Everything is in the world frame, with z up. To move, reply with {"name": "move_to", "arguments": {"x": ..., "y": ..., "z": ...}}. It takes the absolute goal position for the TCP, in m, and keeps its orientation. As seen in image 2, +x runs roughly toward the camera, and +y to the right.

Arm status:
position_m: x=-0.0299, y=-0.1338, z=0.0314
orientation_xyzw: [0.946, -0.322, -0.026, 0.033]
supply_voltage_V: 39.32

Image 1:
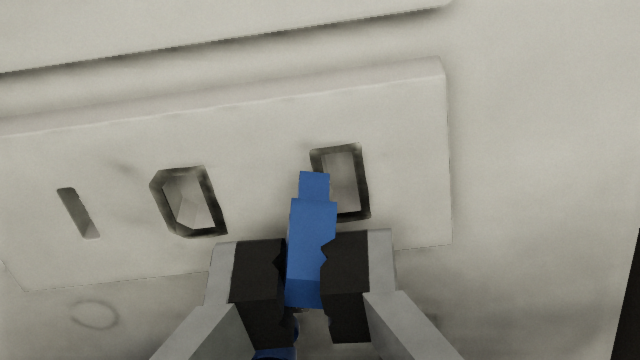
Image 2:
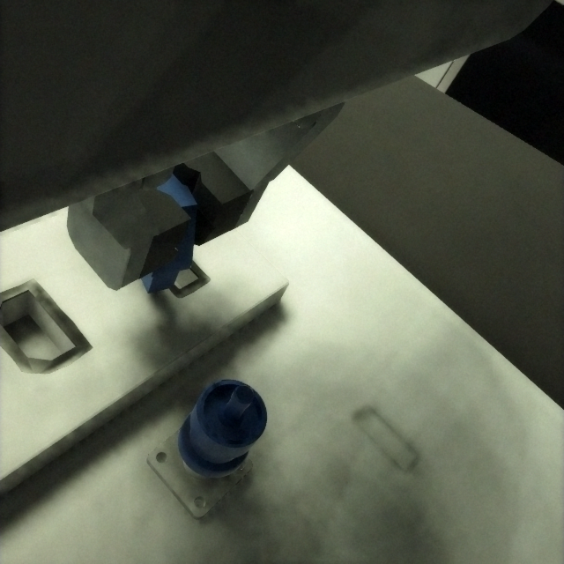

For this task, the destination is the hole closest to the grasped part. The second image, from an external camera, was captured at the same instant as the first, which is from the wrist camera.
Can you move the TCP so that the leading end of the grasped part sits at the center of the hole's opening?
{"name": "move_to", "arguments": {"x": -0.0358, "y": -0.1294, "z": 0.0274}}
